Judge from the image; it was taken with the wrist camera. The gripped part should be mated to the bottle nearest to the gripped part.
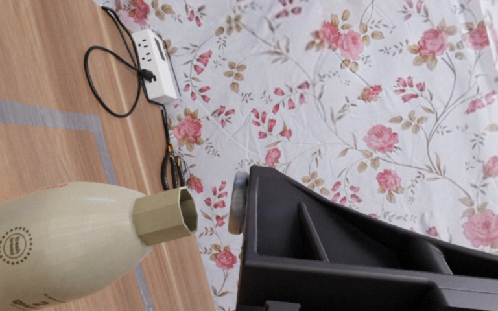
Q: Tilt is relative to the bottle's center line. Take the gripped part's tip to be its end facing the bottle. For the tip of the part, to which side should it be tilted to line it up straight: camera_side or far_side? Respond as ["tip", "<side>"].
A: ["tip", "far_side"]

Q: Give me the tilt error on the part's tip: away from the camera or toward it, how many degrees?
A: Toward the camera, 8°

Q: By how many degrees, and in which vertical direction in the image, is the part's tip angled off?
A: 22° up

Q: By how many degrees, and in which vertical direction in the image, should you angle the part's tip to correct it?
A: 22° down
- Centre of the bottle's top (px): [188, 209]
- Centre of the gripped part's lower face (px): [232, 201]
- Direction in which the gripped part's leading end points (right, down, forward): [-0.99, -0.12, 0.02]
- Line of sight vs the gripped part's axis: 87°
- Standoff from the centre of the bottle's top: 24.4 mm
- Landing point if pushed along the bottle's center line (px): [189, 212]
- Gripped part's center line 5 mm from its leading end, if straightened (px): [241, 199]
